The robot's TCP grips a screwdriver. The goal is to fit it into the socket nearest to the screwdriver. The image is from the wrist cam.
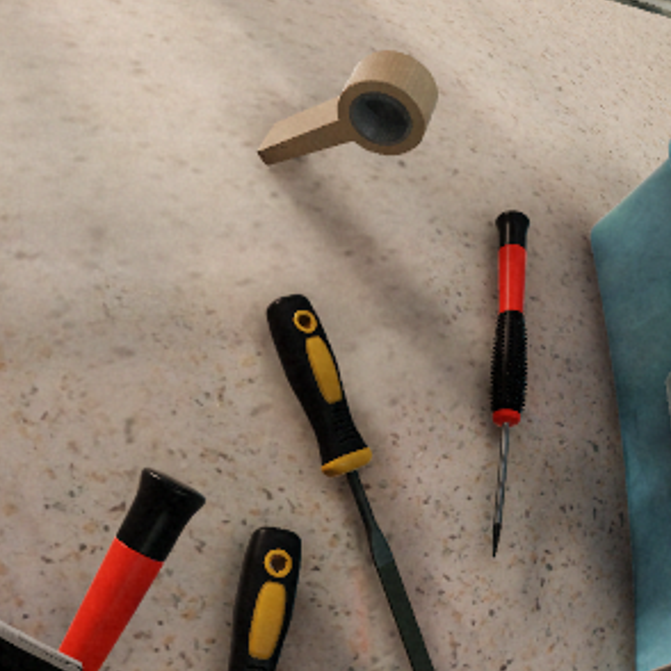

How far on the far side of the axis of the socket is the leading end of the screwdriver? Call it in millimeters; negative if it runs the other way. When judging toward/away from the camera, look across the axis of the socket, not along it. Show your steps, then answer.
Leading end at (177, 479), socket at (380, 119)
Gap along the axis ≈ 146.9 mm
Pushed straight in, it lands at (382, 90)
Its miss has a component of 26.4 px nearer to the camera
Scale that way ≈ 2.31 px/mm
Offset = 26.4 / 2.31 = 11.4 mm
Answer: -11.4
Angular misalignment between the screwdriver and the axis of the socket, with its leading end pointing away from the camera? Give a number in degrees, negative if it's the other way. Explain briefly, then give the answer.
If it were straight, the screwdriver would be seen about 71° from end-on
It's seen about 93° from end-on
Its tail end leans 93 - 71 = 22° further from the camera, so its leading end points nearer to the camera
Answer: -22
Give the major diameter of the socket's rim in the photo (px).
57
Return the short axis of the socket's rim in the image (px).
43
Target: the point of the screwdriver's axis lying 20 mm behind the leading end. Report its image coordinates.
(134, 560)
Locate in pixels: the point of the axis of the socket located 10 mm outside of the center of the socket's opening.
(371, 136)
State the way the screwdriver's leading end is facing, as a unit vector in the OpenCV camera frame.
[0.46, -0.87, 0.19]
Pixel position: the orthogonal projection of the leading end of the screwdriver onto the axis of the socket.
(183, 502)
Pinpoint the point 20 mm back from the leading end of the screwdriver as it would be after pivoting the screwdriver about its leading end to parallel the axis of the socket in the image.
(133, 558)
